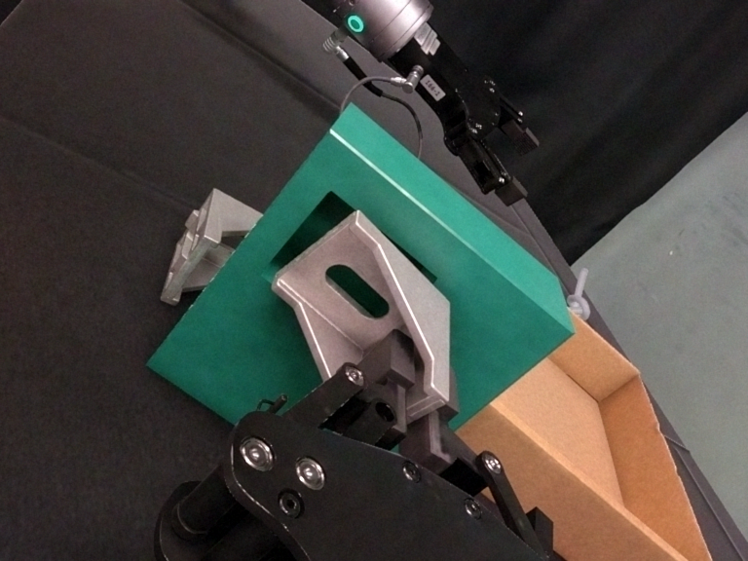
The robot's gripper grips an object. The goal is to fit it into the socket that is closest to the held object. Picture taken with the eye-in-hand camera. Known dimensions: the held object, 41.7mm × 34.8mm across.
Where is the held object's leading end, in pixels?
(365, 284)
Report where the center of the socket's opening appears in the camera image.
(350, 278)
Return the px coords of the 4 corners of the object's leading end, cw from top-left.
(312, 252), (331, 237), (415, 315), (396, 328)
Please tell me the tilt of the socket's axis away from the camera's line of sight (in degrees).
28°
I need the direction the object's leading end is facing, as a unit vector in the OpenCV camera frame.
[0.12, -0.59, 0.80]
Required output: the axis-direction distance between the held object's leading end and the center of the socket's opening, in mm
3.2 mm
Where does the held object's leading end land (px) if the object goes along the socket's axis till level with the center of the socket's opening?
(366, 279)
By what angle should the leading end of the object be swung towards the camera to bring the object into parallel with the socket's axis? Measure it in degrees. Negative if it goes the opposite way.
-9
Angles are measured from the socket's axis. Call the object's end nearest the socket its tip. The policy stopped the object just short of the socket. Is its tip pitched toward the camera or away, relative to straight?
Its tip is pitched toward the camera.
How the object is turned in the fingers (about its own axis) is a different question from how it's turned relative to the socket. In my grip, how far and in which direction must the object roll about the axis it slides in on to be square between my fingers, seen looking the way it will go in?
8° counterclockwise
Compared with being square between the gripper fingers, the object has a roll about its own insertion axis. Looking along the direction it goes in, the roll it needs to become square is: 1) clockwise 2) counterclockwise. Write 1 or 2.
2
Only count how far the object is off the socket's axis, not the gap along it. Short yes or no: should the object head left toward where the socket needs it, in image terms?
Yes
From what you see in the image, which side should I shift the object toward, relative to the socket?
The left
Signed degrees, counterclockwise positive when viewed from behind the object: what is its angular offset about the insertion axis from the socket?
-8
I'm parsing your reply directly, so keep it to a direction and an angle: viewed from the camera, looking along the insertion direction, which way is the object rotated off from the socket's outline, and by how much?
clockwise 8°
